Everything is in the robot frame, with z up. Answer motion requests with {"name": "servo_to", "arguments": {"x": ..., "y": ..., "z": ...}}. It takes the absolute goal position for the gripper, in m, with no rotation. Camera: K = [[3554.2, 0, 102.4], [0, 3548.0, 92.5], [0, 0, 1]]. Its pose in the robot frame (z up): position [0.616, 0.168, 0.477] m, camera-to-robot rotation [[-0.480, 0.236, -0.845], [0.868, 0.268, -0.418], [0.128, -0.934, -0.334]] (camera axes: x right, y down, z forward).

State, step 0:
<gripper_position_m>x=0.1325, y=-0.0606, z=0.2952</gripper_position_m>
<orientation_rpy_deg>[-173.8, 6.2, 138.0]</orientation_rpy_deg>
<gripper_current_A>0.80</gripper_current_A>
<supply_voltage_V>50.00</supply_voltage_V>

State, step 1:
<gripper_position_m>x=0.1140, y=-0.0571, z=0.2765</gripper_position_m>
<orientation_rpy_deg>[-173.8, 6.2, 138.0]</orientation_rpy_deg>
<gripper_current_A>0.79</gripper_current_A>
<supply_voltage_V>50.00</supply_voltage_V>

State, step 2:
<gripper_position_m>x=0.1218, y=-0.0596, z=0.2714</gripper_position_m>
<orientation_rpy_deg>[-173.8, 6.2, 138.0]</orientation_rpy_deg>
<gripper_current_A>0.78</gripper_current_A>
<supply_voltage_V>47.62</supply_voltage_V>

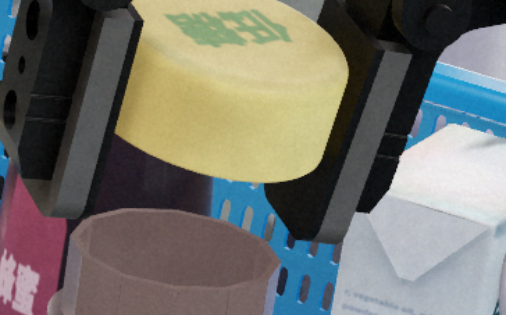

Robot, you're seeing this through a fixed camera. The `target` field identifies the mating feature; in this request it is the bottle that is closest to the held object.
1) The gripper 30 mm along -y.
{"name": "servo_to", "arguments": {"x": 0.1218, "y": -0.0896, "z": 0.2714}}

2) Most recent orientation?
[-173.8, 6.2, 138.0]

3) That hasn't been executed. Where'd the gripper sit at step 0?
x=0.1325, y=-0.0606, z=0.2952

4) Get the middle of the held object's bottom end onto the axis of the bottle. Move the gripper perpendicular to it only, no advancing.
{"name": "servo_to", "arguments": {"x": 0.1247, "y": -0.0598, "z": 0.2714}}
